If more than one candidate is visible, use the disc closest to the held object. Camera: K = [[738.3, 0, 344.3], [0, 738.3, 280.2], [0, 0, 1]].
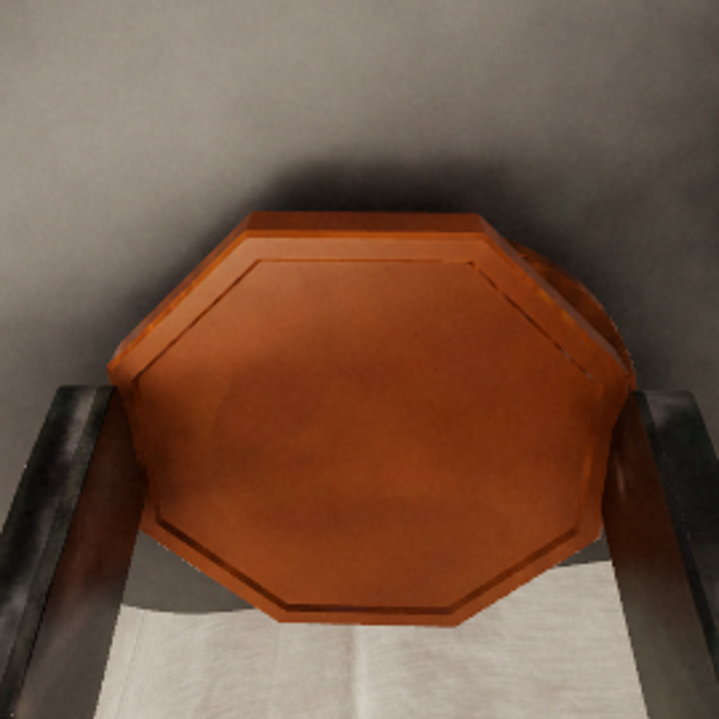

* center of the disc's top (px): (407, 431)
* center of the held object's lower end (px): (366, 426)
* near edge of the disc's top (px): (407, 231)
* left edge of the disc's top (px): (184, 433)
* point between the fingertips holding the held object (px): (366, 400)
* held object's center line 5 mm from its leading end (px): (365, 450)
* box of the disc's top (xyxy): [182, 234, 638, 574]
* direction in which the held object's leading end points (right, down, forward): [0.03, -0.45, 0.89]
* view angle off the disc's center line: 43°
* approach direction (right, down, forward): [0.04, -0.52, 0.85]
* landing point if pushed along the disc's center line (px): (366, 398)
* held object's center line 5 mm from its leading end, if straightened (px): (365, 452)
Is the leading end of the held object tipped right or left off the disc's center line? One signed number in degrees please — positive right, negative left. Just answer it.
0
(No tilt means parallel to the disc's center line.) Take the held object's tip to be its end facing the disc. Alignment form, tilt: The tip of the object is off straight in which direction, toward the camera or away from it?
The tip is off straight by 5° away from the camera.
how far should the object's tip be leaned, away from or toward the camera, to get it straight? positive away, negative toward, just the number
-5°
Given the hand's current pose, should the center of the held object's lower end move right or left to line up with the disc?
right
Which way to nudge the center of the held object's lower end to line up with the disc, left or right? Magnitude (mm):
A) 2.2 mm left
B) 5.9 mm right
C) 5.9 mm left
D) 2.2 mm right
B
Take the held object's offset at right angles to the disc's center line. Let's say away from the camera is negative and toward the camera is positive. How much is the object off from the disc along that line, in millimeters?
+6.4 mm
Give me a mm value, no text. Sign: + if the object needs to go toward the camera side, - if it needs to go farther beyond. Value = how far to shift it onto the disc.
-6.4
